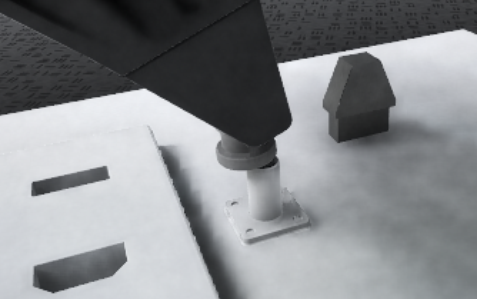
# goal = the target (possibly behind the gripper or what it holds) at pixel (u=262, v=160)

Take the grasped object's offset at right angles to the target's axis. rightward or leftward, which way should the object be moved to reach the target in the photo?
rightward

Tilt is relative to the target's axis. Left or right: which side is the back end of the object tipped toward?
Left
